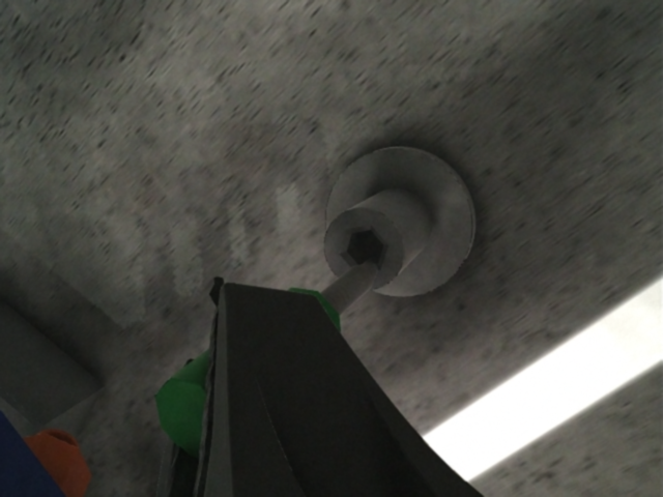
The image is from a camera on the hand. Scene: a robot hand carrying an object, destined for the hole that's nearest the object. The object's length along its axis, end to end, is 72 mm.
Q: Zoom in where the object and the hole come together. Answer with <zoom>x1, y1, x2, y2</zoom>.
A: <zoom>320, 170, 470, 320</zoom>
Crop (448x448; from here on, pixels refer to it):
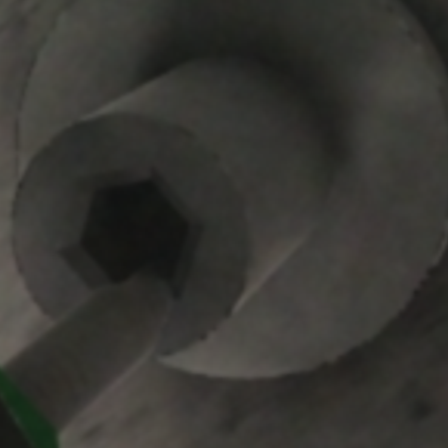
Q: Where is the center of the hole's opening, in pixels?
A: (129, 237)
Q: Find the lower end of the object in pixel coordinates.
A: (157, 292)
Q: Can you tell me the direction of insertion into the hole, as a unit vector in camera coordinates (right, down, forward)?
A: [0.33, -0.22, 0.92]
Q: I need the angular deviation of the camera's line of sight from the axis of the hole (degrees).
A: 22°
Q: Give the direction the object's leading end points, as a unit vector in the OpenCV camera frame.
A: [0.48, -0.35, 0.80]
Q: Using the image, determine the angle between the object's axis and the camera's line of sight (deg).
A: 35°
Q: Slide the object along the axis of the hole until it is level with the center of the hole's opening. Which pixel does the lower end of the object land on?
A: (170, 280)
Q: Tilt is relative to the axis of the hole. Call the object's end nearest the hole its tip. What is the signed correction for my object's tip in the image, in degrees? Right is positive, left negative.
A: -9°
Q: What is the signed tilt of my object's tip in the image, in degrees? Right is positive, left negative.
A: 9°
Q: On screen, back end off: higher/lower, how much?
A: Lower, 9°
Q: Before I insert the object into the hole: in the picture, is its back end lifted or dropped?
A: Dropped
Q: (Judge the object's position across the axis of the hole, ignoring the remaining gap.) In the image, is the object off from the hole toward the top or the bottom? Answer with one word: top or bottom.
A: bottom
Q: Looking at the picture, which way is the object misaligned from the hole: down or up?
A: Down
